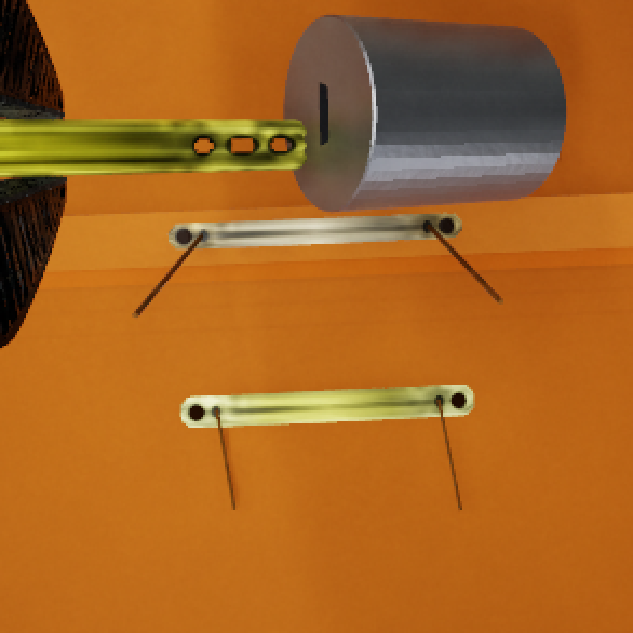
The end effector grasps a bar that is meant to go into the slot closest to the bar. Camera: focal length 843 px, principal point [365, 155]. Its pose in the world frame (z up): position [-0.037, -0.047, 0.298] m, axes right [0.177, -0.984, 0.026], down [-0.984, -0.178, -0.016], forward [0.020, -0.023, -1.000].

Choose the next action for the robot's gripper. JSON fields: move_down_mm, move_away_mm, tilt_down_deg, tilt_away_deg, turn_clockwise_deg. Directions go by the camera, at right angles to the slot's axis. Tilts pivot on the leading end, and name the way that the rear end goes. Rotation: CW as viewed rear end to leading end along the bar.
{"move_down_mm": -8.1, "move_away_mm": -10.1, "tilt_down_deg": 1, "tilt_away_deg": -1, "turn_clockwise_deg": 0}

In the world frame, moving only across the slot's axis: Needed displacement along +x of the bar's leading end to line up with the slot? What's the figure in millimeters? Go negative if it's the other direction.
8

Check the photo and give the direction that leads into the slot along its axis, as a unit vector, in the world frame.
[0.19, -0.86, -0.48]

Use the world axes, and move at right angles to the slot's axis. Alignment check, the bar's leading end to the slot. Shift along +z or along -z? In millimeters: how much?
9 mm +z

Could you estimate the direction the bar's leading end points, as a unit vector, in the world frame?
[0.18, -0.87, -0.46]
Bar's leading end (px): [305, 144]
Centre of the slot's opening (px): [323, 114]
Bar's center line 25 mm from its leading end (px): [216, 145]
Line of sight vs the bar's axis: 65°
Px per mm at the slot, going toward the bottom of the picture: 3.8
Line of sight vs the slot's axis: 63°

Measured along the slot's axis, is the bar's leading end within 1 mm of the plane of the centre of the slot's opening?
Yes
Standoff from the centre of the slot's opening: 1 mm
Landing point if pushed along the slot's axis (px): [307, 144]
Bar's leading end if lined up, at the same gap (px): [321, 114]
